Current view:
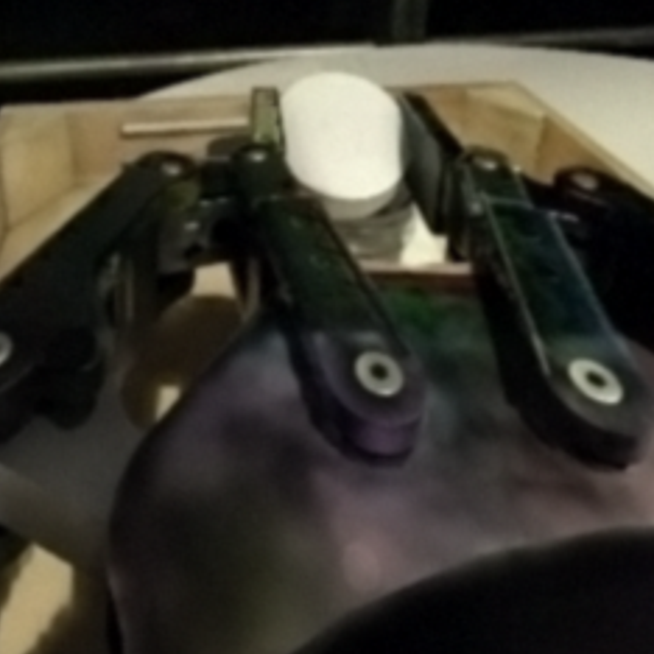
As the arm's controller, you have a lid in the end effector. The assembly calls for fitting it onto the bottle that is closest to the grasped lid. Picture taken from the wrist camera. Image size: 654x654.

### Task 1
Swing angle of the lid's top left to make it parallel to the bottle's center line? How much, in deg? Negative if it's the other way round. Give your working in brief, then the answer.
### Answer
Leading end at [335, 150]
10 mm back along its center line: [340, 132]
If it were straight, that would be at [337, 120]
The difference has a component of 4.2 px right
At about 3.56 px/mm, that's 4.2 / 3.56 = 1.2 mm
Its top leans asin(1.2 / 10) = 7° that way, so its leading end points left
=> 7
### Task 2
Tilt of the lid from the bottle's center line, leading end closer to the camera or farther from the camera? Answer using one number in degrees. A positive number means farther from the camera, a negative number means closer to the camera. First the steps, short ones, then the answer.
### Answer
If it were straight, the lid would be seen about 56° from end-on
It's seen about 30° from end-on
Its top leans 56 - 30 = 26° closer to the camera, so its leading end points farther from the camera
=> 26
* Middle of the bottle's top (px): [357, 176]
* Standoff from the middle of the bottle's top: 11.2 mm
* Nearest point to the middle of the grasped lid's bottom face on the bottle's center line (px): [360, 144]
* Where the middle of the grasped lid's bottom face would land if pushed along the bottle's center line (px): [332, 182]
